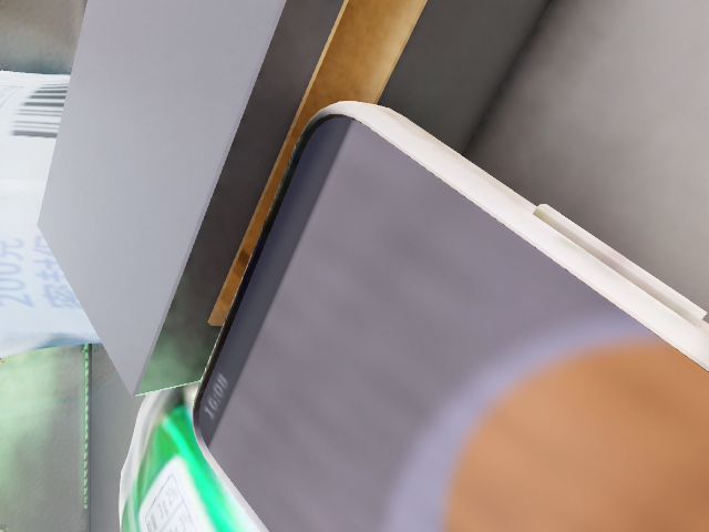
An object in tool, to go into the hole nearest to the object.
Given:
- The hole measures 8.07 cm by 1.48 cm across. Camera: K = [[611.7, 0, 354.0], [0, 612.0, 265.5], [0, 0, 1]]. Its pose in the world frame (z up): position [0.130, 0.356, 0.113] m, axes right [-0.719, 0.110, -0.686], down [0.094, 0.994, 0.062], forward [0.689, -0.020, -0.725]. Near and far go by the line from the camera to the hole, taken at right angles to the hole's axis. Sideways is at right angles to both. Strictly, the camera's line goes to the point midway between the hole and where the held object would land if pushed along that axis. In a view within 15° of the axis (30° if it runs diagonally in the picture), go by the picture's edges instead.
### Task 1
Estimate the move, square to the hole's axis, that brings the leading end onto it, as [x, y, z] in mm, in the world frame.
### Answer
[-20.7, -21.1, -3.4]

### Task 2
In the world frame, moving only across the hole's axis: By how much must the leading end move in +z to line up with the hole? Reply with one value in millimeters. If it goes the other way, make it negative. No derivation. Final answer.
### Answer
-3

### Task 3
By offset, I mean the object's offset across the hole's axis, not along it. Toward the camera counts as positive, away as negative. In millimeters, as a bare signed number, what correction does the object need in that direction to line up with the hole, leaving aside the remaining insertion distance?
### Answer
13

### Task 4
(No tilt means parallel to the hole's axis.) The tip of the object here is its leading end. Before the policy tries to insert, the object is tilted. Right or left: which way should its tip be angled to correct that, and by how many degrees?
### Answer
Right, 5 degrees

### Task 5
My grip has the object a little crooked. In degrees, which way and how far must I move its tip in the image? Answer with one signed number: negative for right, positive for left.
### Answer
-5°

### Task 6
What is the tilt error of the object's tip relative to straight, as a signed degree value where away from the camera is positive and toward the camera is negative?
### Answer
-3°

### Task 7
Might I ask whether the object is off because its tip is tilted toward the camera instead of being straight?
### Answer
Yes

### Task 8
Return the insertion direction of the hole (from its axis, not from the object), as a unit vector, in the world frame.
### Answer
[0.71, -0.70, 0.00]

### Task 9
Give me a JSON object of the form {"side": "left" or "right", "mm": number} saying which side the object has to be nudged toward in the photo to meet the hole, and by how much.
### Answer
{"side": "right", "mm": 27}

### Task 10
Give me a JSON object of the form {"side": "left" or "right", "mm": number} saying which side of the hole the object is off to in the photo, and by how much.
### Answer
{"side": "left", "mm": 27}

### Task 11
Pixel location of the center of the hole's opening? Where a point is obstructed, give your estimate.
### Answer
(329, 127)

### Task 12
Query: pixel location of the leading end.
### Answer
(257, 275)

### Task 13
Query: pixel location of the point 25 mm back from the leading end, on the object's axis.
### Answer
(348, 366)

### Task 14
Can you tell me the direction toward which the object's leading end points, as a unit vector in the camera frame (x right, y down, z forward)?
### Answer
[-0.66, -0.59, 0.46]

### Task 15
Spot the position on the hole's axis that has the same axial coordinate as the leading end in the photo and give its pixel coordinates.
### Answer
(337, 135)

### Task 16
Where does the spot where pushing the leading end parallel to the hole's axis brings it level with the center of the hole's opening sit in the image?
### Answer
(251, 267)
